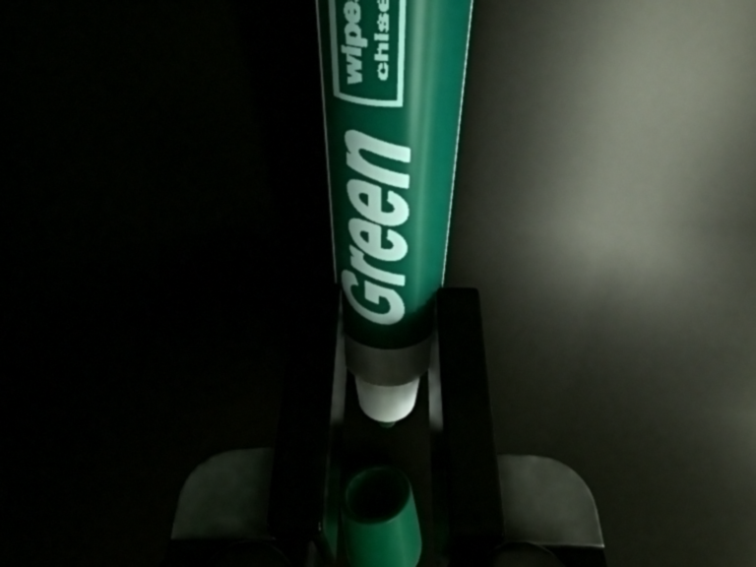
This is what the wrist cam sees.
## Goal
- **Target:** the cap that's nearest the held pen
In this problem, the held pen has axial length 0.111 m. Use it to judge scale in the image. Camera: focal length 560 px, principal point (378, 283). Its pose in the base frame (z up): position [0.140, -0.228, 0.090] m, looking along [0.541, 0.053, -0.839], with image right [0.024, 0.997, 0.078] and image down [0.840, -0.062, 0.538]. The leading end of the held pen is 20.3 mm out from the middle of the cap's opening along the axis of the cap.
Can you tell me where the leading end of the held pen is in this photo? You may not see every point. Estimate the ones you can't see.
(386, 422)

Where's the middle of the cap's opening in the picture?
(374, 492)

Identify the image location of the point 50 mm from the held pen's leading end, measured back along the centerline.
(389, 216)

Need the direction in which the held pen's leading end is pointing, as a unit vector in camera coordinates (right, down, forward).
[0.00, 0.77, 0.64]

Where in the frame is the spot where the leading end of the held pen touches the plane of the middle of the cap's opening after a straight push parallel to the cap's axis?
(400, 483)

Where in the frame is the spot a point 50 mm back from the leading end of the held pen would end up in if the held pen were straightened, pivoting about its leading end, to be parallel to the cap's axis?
(339, 203)

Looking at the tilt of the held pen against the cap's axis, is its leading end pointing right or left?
Left

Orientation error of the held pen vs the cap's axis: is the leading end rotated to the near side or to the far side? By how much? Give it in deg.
Far side, 8 degrees

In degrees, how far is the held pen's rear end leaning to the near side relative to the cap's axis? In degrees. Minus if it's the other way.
8

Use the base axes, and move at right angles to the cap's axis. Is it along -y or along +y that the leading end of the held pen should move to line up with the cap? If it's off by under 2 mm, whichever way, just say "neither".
-y

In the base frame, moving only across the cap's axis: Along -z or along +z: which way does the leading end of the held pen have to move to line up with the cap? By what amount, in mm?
+z, 1.1 mm

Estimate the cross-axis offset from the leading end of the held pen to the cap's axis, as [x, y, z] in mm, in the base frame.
[0.8, -5.8, 1.1]

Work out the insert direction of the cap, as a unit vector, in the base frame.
[0.99, 0.14, 0.00]

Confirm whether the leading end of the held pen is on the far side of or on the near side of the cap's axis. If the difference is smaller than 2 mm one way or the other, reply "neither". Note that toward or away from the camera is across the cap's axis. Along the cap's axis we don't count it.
neither

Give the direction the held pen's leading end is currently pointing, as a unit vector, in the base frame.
[0.99, -0.01, -0.12]
